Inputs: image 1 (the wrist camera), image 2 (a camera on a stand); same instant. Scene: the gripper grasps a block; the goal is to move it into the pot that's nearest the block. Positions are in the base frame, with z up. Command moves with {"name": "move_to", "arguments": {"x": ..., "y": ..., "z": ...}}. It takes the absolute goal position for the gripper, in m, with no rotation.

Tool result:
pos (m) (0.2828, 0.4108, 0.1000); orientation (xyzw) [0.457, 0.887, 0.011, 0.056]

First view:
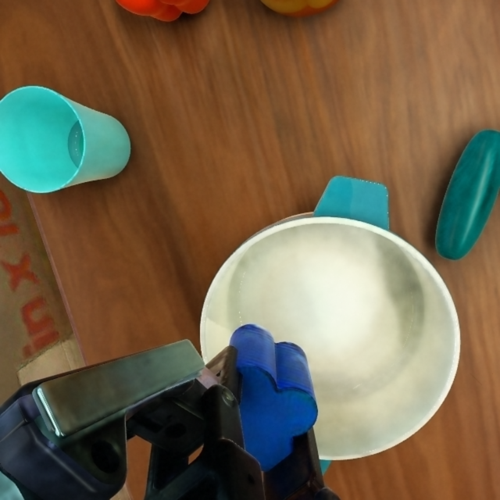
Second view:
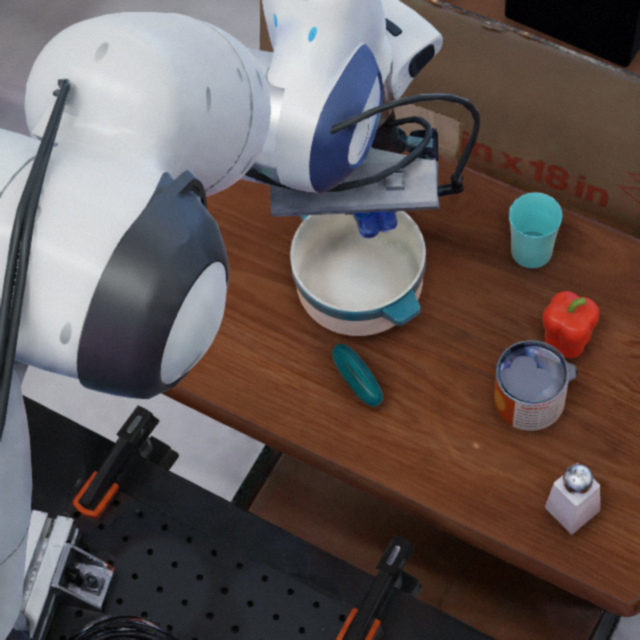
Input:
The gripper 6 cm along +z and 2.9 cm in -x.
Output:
{"name": "move_to", "arguments": {"x": 0.2538, "y": 0.4108, "z": 0.1600}}
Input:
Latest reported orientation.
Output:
[0.457, 0.887, 0.011, 0.056]
